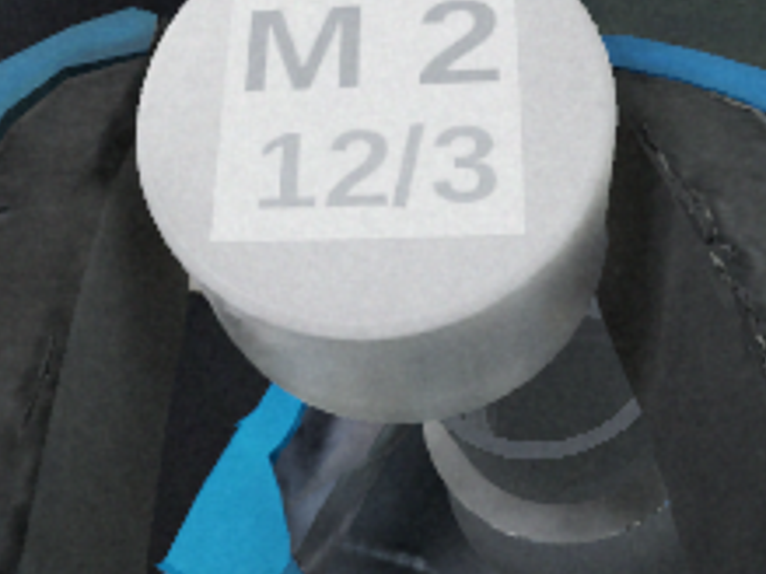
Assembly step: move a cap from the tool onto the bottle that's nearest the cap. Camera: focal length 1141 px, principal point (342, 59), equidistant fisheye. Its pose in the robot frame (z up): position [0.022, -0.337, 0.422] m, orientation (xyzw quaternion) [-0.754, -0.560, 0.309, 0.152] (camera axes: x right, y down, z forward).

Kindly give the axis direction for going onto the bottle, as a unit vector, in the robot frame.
[0.00, 0.00, -1.00]
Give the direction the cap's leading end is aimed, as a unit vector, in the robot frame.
[-0.15, -0.13, -0.98]
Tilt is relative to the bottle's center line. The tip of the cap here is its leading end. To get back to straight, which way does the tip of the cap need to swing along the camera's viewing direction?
Toward the camera
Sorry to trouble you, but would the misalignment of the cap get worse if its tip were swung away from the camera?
Yes
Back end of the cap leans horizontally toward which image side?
Right
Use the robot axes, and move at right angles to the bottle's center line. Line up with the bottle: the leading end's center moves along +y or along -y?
+y
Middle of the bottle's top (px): (542, 328)
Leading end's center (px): (402, 222)
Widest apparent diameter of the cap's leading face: 406 px
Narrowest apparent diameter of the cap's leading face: 374 px
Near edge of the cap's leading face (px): (481, 407)
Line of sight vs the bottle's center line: 24 deg
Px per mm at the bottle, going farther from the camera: 7.1
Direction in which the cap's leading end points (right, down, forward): [0.15, 0.50, 0.86]
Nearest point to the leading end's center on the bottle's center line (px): (488, 191)
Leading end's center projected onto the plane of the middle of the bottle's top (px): (474, 352)
